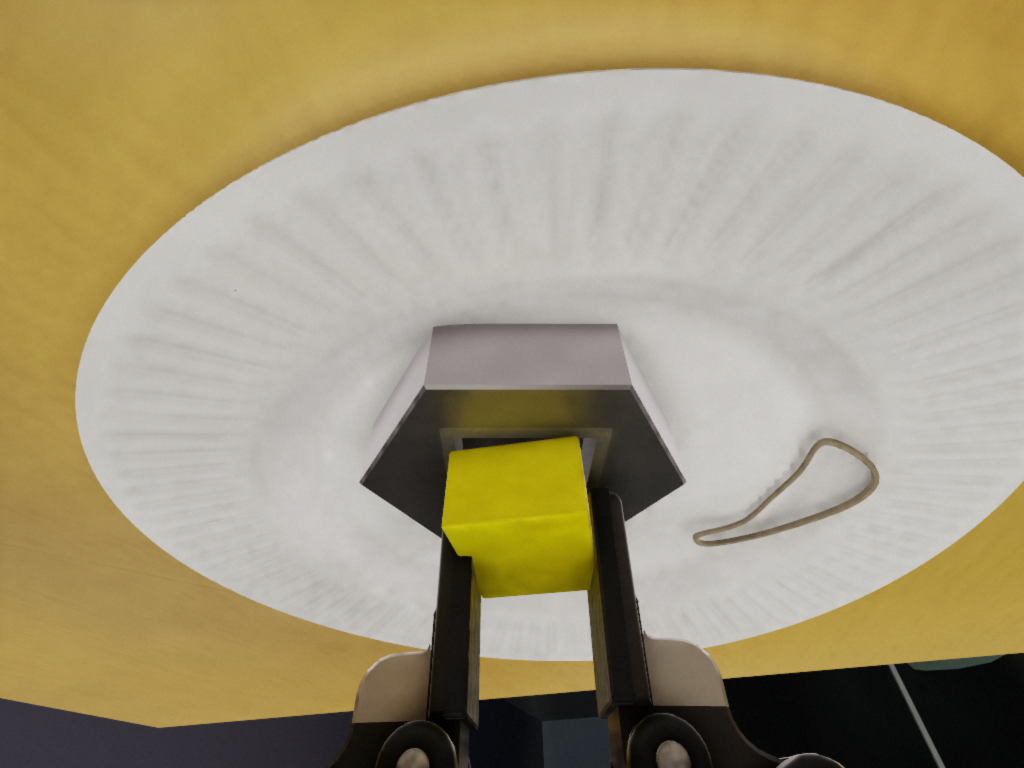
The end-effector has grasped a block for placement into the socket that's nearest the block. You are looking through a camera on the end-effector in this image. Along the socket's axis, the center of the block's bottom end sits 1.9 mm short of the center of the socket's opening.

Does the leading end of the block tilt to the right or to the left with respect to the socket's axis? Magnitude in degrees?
0 deg

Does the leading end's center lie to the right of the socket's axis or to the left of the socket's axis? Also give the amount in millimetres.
Right, 0.6 mm

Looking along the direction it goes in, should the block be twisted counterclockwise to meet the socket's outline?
No.

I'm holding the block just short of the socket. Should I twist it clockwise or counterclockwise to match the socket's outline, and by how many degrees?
Clockwise, 11 degrees.

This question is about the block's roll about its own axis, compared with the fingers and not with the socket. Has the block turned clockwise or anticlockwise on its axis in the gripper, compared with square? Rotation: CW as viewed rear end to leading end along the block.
Anticlockwise

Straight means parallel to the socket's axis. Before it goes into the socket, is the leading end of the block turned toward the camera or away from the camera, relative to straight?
away

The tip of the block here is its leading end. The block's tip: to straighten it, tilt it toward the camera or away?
Toward, by 2°.

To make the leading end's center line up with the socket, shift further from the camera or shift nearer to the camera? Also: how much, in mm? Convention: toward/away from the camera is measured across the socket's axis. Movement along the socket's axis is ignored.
Further, 2.2 mm

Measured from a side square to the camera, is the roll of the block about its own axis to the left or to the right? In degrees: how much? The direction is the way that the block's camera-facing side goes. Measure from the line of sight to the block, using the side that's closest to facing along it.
Left, 9 deg
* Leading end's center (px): (526, 486)
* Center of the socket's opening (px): (523, 484)
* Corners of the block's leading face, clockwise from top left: (448, 449), (578, 433), (590, 517), (485, 528)
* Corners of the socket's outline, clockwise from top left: (454, 437), (597, 437), (578, 521), (464, 521)
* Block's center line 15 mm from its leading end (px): (527, 551)
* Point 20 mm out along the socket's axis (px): (525, 572)
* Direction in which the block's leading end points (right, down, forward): [0.00, -0.70, 0.71]
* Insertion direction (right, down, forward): [-0.01, -0.72, 0.69]
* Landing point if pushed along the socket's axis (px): (525, 479)
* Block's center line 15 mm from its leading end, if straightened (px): (528, 552)
